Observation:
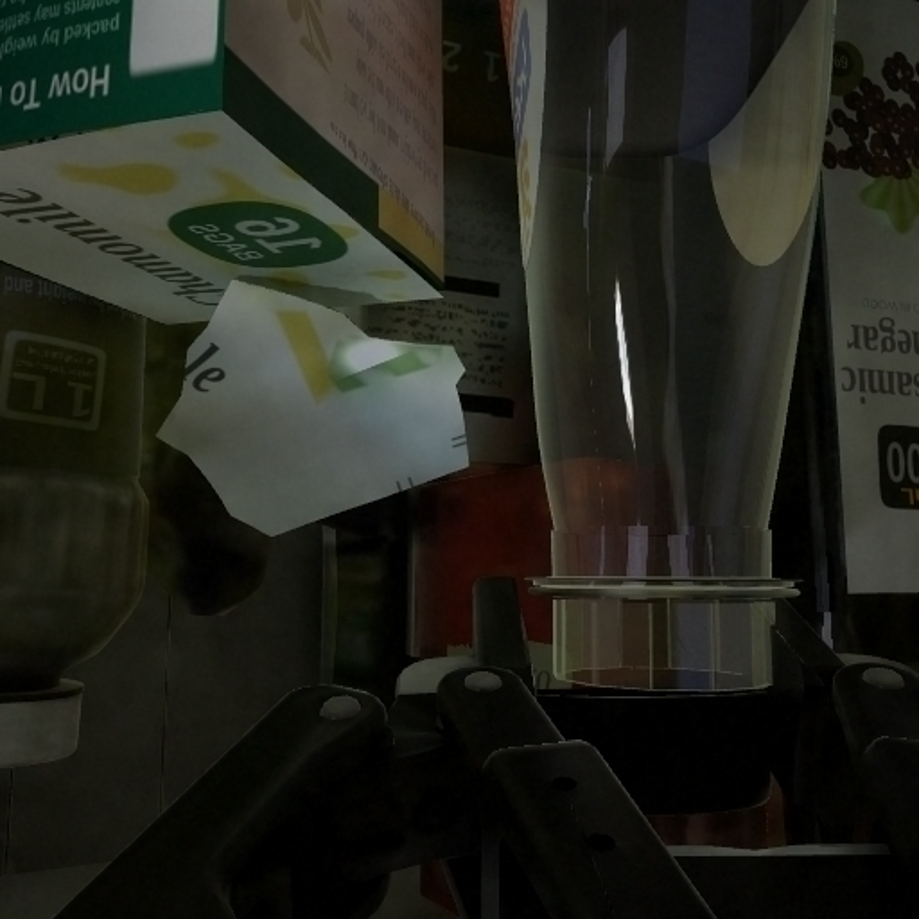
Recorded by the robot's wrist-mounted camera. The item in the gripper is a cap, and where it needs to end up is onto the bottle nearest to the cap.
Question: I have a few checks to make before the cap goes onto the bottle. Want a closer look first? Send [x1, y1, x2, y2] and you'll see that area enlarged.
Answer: [390, 449, 860, 919]
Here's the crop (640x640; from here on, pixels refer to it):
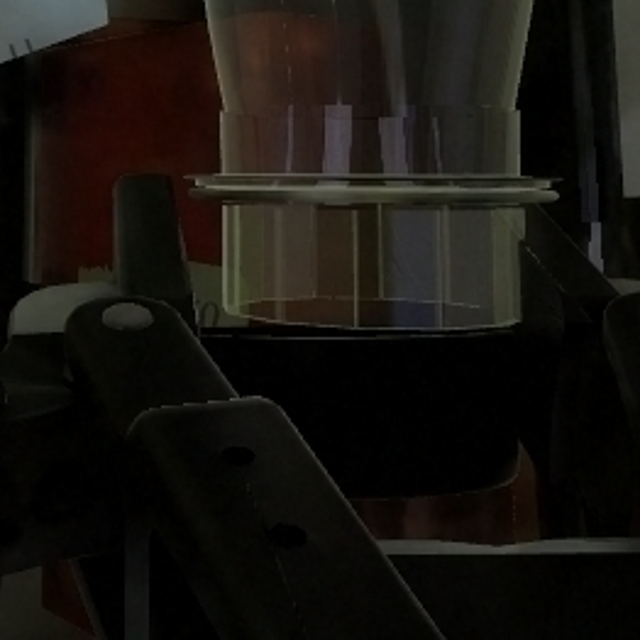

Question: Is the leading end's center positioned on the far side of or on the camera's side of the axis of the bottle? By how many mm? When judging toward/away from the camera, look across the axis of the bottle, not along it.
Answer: Hard to tell from this view: probably between 6.0 mm to the camera's side and 6.0 mm to the far side. A closer look or another angle would help.

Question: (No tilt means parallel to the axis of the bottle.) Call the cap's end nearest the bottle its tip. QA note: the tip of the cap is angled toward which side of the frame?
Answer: Left

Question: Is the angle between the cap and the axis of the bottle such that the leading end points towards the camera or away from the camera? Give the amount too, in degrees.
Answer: away, 4°

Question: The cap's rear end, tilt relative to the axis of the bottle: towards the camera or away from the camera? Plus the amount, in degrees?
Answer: towards, 4°

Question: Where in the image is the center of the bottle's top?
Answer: (369, 312)

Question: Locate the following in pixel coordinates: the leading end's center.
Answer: (334, 329)

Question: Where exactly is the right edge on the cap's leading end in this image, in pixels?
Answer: (514, 329)

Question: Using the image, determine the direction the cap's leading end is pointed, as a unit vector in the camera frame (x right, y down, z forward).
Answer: [-0.01, -0.98, 0.20]

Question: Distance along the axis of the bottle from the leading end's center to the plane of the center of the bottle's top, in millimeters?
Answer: 2.2 mm

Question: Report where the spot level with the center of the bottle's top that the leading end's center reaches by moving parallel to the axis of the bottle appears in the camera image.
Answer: (334, 310)
